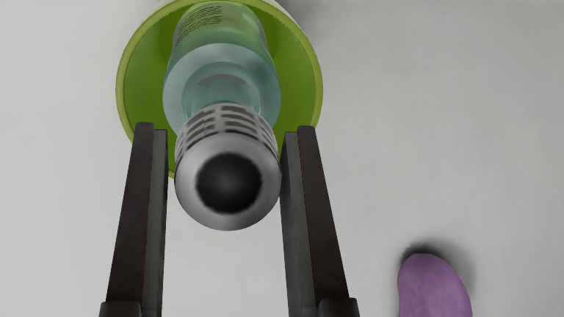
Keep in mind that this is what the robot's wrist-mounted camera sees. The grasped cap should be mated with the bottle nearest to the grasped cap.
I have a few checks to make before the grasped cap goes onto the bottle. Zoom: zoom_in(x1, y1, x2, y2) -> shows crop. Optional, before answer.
zoom_in(120, 80, 300, 260)
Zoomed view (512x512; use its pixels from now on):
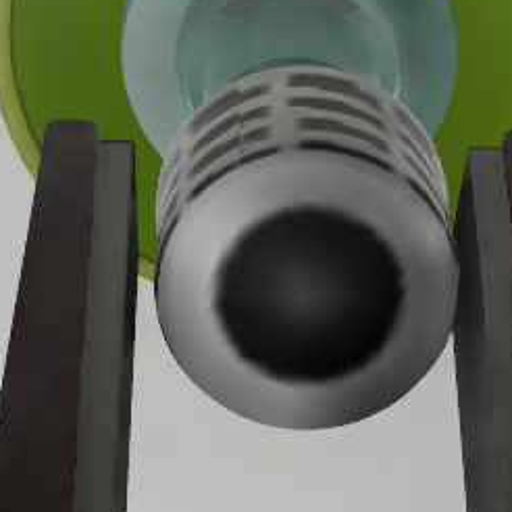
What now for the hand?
Swing the grasped cap's rear end 4.3 deg further from the camera, pivoting on its leading end. Move the grasped cap 2.0 mm further from the camera. Then slide it straight on.
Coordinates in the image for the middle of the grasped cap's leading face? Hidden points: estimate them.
[302, 206]
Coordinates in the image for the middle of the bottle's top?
[295, 148]
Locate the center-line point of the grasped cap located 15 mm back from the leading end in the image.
[307, 261]
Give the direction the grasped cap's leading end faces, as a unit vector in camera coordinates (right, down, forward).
[-0.10, -0.32, 0.94]
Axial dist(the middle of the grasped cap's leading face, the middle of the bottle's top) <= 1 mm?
No
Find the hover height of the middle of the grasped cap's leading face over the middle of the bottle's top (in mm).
20.6
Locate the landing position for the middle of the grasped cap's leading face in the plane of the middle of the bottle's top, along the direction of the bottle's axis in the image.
[297, 130]
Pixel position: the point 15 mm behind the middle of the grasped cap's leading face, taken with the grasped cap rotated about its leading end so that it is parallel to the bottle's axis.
[307, 273]
